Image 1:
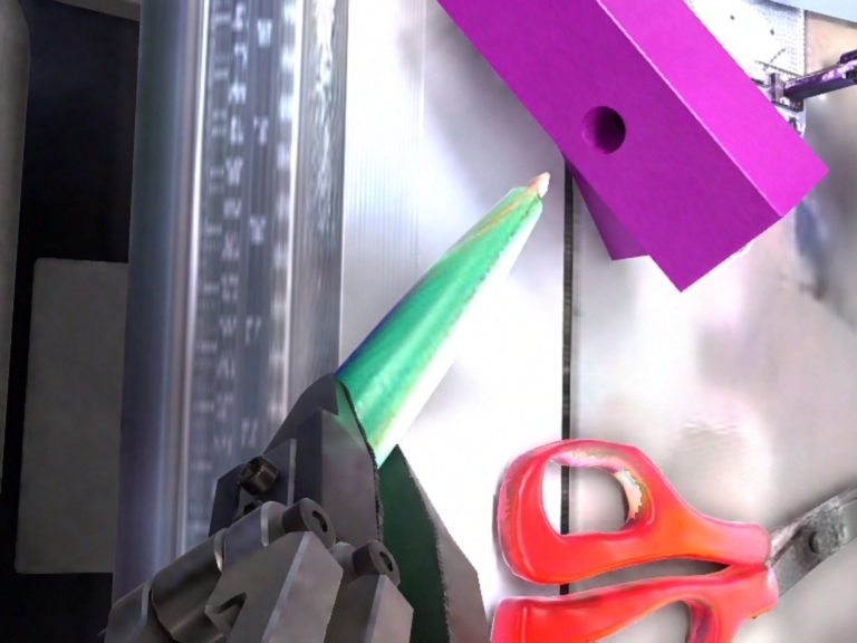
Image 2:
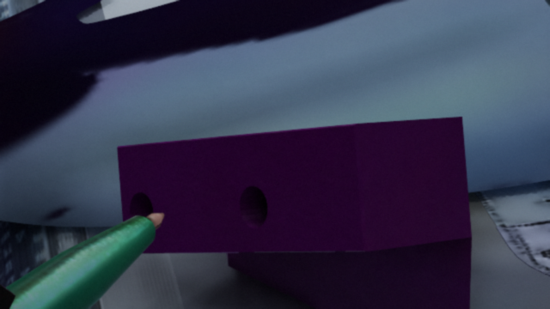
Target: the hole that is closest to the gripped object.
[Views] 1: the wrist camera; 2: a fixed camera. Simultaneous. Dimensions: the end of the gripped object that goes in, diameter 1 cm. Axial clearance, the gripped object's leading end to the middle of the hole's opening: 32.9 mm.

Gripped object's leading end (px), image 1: (547, 174)
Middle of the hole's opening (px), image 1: (603, 130)
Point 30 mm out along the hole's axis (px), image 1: (543, 162)
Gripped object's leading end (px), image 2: (162, 214)
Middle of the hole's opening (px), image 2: (253, 207)
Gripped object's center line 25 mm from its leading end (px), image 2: (105, 257)
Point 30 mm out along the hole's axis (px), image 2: (165, 216)
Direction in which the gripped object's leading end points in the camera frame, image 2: [0.50, -0.38, 0.78]
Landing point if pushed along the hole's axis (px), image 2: (260, 204)
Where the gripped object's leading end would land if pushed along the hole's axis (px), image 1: (612, 137)
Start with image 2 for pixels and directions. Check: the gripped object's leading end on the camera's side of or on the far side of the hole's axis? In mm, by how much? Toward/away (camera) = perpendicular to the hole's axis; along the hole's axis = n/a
2.8 mm to the camera's side
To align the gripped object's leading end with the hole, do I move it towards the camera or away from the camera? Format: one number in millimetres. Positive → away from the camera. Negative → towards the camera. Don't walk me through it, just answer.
2.8
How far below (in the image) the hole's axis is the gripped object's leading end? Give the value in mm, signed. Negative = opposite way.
-0.6
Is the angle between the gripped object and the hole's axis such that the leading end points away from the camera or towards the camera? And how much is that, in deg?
14° away
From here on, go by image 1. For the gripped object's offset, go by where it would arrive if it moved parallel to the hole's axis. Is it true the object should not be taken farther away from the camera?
No
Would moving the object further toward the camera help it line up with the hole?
No
